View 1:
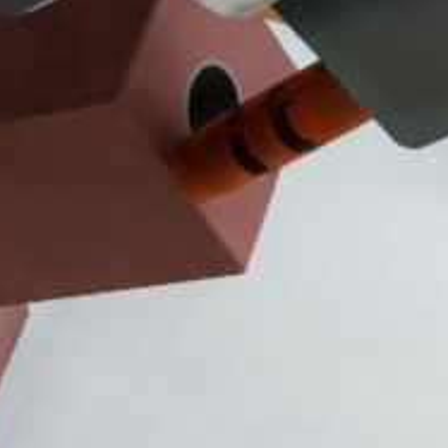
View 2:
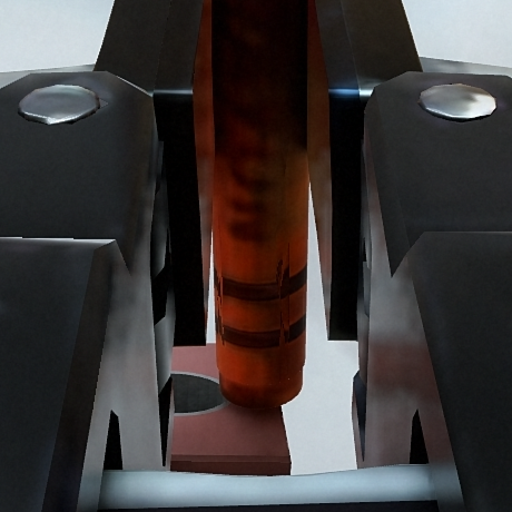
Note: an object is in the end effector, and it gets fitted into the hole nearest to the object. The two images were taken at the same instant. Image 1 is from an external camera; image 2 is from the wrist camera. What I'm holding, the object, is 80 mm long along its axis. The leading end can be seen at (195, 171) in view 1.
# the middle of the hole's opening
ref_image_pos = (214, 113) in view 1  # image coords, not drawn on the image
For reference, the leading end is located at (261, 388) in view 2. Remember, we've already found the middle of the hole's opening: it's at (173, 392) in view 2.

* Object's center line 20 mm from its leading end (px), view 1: (321, 102)
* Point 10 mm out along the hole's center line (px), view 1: (288, 100)
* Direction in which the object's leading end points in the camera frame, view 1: [-0.76, 0.32, 0.56]
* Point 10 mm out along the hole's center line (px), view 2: (176, 311)
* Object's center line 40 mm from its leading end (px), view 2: (258, 79)
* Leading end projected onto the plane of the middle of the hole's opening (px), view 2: (260, 396)
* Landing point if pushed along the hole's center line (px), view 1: (188, 172)

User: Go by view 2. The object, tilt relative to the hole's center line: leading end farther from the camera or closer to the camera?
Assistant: Farther

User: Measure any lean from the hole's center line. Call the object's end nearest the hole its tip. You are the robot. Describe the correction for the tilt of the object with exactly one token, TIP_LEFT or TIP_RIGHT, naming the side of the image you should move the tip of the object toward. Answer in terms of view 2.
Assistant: TIP_LEFT

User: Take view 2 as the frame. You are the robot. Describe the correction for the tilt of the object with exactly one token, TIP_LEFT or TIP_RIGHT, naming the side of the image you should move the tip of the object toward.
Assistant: TIP_LEFT

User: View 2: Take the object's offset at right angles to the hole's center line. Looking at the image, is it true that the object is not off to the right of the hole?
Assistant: No

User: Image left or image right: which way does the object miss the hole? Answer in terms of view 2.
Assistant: Image right
